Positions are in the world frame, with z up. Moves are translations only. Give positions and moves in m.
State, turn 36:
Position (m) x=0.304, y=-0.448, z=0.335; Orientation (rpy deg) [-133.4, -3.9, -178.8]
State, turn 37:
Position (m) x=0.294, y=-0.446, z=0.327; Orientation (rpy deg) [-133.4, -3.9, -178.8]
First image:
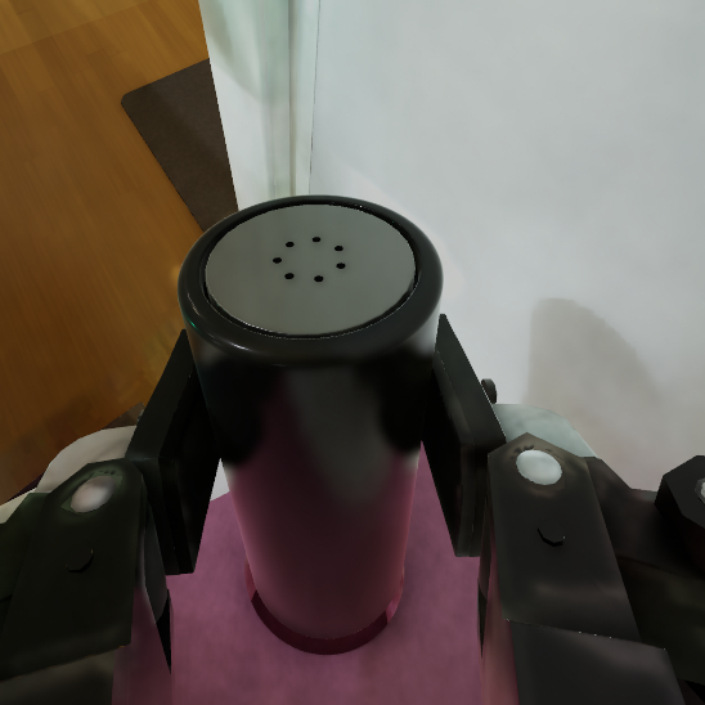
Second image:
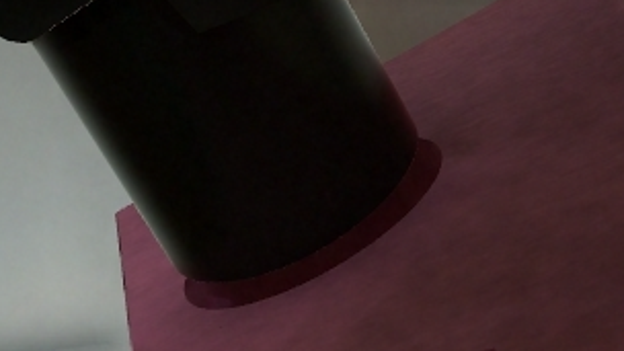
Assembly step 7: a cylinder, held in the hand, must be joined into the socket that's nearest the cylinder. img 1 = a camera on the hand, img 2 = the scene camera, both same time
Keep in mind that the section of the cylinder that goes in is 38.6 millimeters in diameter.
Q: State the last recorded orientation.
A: [-133.4, -3.9, -178.8]
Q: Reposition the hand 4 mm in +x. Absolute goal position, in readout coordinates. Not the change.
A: x=0.298, y=-0.446, z=0.327
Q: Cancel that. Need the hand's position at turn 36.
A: x=0.304, y=-0.448, z=0.335
